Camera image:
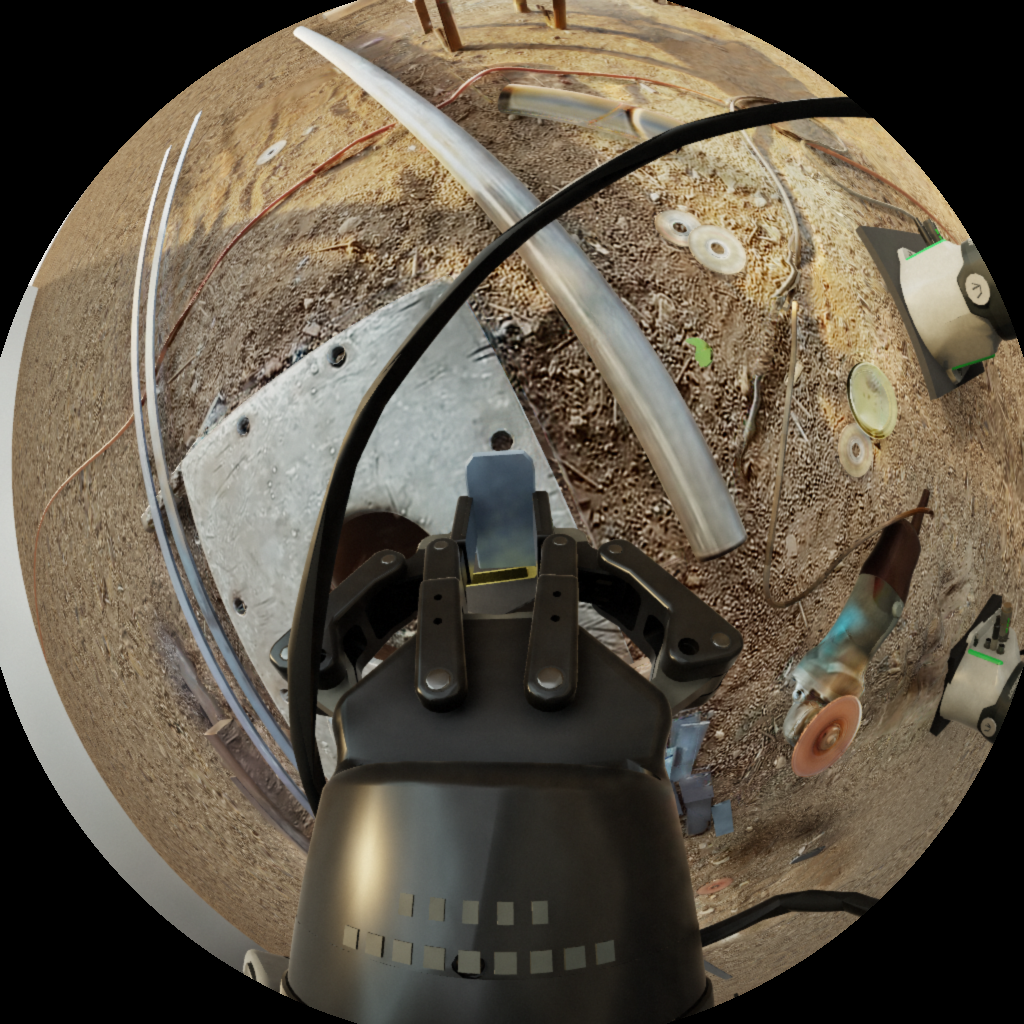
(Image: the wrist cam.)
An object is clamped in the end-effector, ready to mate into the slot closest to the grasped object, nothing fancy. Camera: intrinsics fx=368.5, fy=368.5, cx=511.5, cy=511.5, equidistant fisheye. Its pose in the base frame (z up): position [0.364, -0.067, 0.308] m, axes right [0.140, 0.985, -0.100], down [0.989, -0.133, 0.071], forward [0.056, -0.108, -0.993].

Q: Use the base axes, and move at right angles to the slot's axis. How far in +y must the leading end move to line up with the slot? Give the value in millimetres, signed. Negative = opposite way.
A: -7
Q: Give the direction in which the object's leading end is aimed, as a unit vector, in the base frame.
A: [0.85, -0.11, -0.52]
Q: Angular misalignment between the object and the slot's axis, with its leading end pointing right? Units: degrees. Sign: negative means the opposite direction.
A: -5
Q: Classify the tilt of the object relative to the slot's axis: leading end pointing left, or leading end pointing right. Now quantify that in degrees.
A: left, 5°
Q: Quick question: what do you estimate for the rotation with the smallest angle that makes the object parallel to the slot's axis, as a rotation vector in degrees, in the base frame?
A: [3, -5, 6]
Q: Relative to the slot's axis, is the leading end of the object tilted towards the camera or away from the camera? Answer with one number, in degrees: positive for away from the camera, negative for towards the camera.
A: 6
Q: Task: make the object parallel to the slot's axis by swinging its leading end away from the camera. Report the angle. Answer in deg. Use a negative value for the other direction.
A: -6
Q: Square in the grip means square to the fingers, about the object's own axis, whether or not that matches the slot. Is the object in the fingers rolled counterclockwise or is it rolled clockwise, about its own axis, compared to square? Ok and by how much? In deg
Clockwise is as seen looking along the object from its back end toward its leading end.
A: 0°
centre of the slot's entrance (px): x=496, y=576
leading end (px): x=508, y=564
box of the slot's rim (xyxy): [463, 566, 529, 585]
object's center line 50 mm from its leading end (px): x=500, y=480
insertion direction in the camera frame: [0.17, 0.85, 0.49]
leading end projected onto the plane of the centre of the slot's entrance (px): x=509, y=573
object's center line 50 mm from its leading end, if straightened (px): x=488, y=476
